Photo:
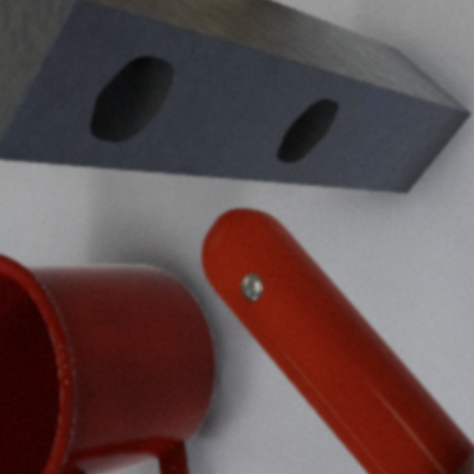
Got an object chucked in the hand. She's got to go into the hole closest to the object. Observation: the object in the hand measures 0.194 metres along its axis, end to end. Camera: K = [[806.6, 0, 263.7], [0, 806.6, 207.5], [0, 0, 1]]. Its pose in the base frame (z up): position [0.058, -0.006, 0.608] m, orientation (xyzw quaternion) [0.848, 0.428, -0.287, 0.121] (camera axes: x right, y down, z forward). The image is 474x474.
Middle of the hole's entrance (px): (132, 100)
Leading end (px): (218, 222)
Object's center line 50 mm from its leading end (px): (393, 424)
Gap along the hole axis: 26.2 mm
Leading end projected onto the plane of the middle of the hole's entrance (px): (147, 137)
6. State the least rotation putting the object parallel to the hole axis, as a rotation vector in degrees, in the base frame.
[0, 0, -1]
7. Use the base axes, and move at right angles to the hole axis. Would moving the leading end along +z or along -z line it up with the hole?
+z
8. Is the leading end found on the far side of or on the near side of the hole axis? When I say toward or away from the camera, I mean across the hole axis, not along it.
Far side
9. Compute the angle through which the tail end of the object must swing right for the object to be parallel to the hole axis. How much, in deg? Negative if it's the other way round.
-1
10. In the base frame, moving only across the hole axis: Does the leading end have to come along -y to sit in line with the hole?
No
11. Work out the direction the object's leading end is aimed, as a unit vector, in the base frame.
[-0.98, -0.21, 0.00]
